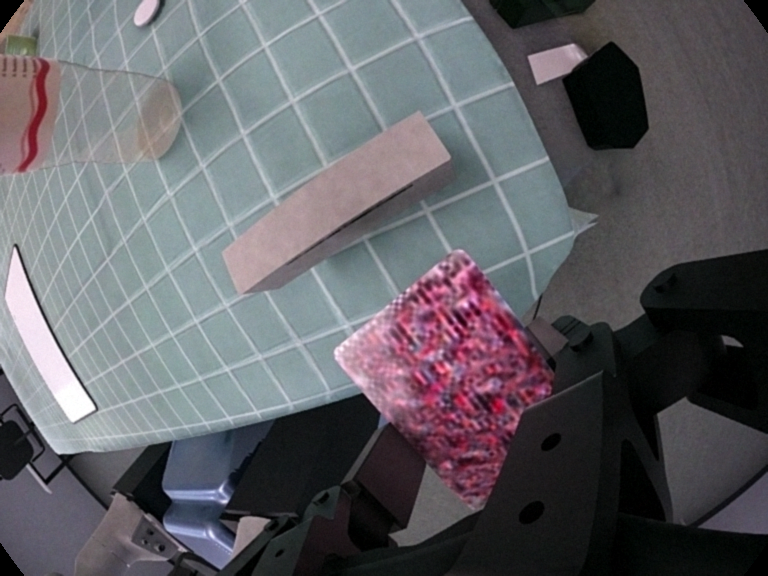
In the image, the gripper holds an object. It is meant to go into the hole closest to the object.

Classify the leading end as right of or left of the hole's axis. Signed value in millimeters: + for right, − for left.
1.8

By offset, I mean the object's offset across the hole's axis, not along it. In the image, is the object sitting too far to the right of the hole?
Yes

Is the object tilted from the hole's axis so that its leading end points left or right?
Left

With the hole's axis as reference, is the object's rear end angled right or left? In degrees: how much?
Right, 12°

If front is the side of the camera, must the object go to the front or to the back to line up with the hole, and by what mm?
To the back, 11.1 mm.

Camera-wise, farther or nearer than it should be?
Nearer

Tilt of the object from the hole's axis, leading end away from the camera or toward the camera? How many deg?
0°

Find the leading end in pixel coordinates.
(390, 303)

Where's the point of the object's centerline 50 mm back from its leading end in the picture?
(483, 415)

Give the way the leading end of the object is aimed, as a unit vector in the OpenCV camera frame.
[-0.64, -0.77, 0.06]

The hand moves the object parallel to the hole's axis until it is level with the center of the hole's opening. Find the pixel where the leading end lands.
(345, 216)

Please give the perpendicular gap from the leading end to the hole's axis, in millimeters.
11.2 mm
